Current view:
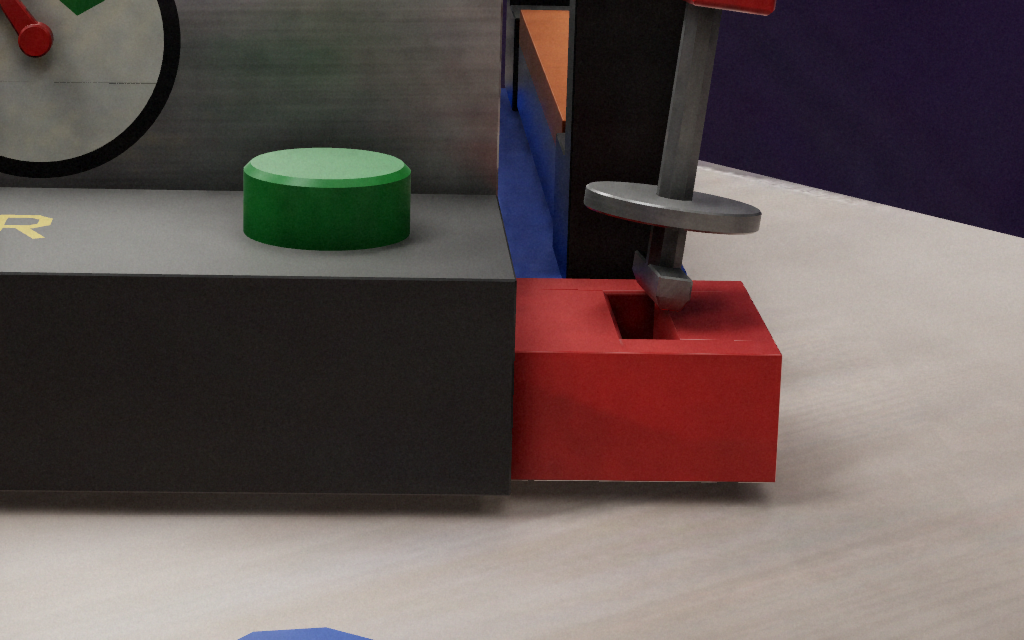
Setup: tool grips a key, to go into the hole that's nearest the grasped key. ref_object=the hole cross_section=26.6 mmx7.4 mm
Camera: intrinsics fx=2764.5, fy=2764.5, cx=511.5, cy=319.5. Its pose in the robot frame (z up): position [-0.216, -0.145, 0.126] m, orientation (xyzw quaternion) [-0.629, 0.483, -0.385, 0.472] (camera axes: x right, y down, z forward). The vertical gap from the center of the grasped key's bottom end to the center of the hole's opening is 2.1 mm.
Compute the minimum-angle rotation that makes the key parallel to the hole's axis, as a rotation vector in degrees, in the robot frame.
[-5, -7, 0]
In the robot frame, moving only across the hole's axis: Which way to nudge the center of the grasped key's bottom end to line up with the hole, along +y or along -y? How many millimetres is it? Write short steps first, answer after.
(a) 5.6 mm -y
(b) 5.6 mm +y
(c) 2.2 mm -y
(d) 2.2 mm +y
Move right ≈ -2.6 mm, along [0.18, -0.98, 0.00]
Move to the far side ≈ -2.1 mm, along [0.98, 0.18, 0.00]
y: -2.6 × -0.98 + -2.1 × 0.18 = 2.2 mm
=> d
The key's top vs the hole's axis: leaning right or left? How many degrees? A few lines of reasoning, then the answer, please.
Bottom at (658, 297)
30 mm back along its center line: (690, 96)
If it were straight, that would be at (666, 96)
The difference has a component of 23.3 px right
At about 6.91 px/mm, that's 23.3 / 6.91 = 3.4 mm
Its top leans asin(3.4 / 30) = 7° that way, so its bottom points left
=> right, 7°
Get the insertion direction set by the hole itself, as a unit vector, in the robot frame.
[0.00, 0.00, -1.00]
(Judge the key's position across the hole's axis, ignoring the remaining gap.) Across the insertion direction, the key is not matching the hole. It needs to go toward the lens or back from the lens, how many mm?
Toward the lens, 2.1 mm.
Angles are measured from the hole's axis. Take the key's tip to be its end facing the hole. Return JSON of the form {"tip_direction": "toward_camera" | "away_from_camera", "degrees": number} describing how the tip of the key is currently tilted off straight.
{"tip_direction": "toward_camera", "degrees": 6}
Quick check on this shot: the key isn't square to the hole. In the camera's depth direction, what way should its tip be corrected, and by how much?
Away from the camera, 6°
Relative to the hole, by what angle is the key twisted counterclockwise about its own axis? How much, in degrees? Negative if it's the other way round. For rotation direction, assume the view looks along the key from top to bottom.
+2
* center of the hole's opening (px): (640, 314)
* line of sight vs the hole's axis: 75°
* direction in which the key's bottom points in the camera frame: [-0.15, 0.98, 0.17]
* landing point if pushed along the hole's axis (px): (657, 311)
